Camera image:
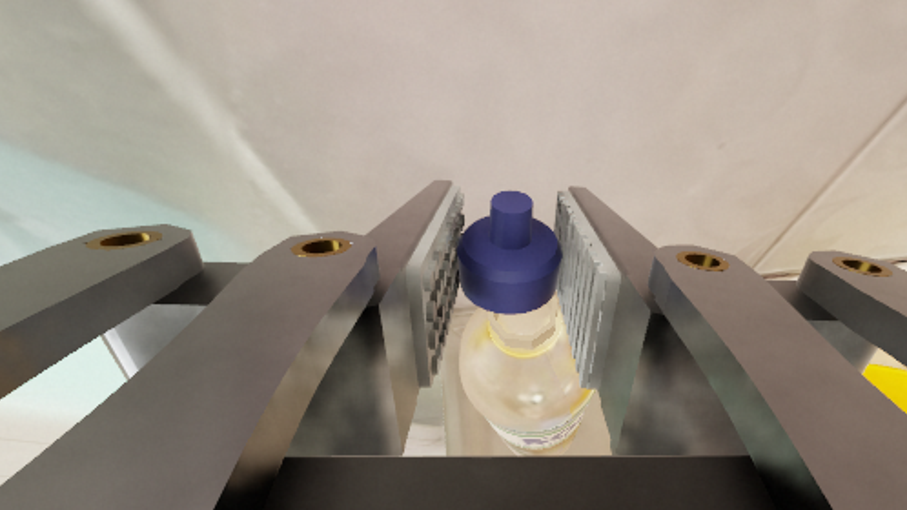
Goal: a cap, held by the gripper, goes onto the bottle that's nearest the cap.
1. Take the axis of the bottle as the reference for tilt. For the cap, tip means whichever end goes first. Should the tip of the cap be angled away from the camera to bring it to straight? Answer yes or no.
yes
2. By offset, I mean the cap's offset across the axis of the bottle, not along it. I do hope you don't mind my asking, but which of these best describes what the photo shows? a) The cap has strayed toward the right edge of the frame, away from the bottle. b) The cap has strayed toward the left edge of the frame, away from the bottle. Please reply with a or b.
b
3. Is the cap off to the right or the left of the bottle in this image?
The left
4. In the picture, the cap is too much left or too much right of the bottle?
Too much left
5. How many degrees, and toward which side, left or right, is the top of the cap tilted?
8.8 degrees, right
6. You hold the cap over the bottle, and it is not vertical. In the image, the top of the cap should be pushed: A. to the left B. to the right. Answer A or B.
A
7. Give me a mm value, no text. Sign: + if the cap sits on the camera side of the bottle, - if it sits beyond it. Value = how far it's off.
-3.5
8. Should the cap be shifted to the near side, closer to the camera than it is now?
Yes
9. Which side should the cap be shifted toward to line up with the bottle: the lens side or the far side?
the lens side
